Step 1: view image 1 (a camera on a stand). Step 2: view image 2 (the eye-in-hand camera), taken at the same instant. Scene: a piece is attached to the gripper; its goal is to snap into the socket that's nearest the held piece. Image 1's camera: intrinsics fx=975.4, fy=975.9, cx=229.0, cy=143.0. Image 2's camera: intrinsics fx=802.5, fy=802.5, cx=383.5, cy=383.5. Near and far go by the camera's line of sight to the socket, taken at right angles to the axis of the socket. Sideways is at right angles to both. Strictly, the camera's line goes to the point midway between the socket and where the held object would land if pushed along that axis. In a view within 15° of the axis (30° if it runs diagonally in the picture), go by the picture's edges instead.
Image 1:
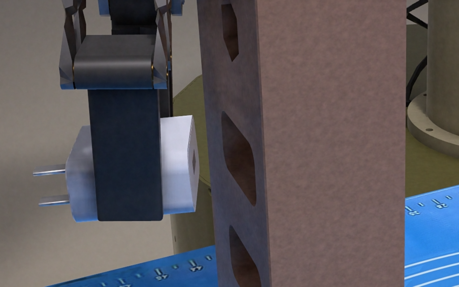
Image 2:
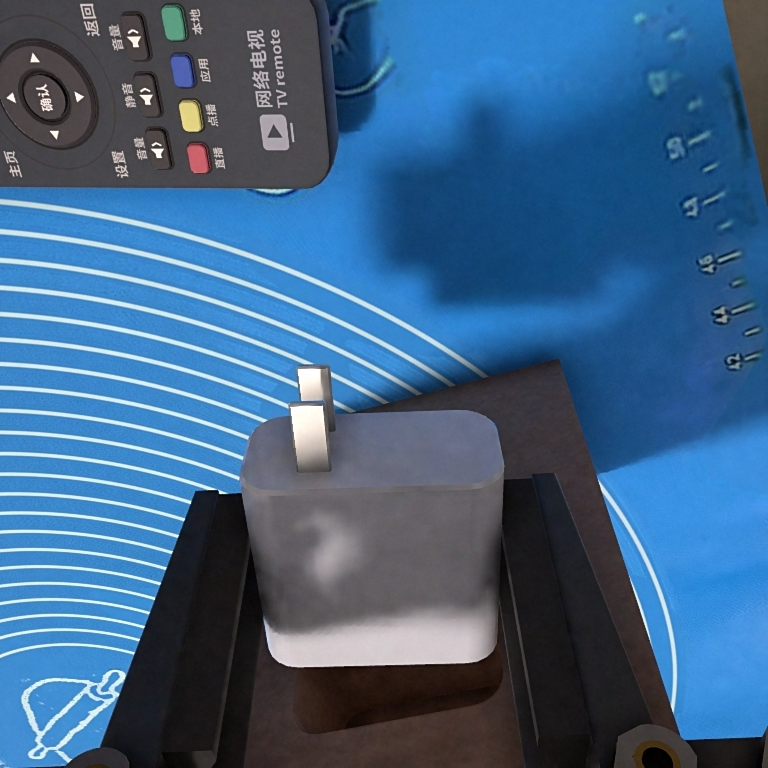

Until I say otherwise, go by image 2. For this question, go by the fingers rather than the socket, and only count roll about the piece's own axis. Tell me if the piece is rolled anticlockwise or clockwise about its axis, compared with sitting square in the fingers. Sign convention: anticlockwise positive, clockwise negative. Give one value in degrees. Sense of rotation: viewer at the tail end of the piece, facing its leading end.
-1
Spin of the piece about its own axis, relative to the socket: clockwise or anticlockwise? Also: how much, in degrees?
anticlockwise, 1°
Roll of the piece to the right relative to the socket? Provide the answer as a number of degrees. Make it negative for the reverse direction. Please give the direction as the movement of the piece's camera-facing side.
1
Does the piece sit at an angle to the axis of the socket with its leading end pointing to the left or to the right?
left
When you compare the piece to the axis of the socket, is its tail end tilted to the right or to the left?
right
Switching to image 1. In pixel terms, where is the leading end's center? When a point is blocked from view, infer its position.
(194, 161)
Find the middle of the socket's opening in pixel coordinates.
(237, 156)
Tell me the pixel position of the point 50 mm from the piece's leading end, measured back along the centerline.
(66, 173)
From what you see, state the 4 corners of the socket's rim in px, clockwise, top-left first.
(220, 105), (253, 148), (257, 212), (224, 164)
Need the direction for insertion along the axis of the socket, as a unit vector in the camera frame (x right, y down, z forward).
[0.96, -0.15, 0.21]
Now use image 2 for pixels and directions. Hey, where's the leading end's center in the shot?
(382, 618)
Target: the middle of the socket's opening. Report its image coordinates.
(395, 668)
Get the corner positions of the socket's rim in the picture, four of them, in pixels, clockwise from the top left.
(300, 642), (494, 602), (506, 699), (289, 739)
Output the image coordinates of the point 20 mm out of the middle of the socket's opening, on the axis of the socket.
(366, 611)
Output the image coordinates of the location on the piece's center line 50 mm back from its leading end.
(370, 426)
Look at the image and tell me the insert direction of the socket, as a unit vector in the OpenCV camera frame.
[0.31, 0.79, 0.52]
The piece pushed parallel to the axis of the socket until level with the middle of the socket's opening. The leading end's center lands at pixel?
(405, 666)
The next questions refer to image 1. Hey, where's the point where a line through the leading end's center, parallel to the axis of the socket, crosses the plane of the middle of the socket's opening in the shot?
(236, 154)
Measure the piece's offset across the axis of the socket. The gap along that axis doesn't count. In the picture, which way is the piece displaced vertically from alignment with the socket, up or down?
Up
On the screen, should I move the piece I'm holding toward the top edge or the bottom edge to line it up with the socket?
bottom
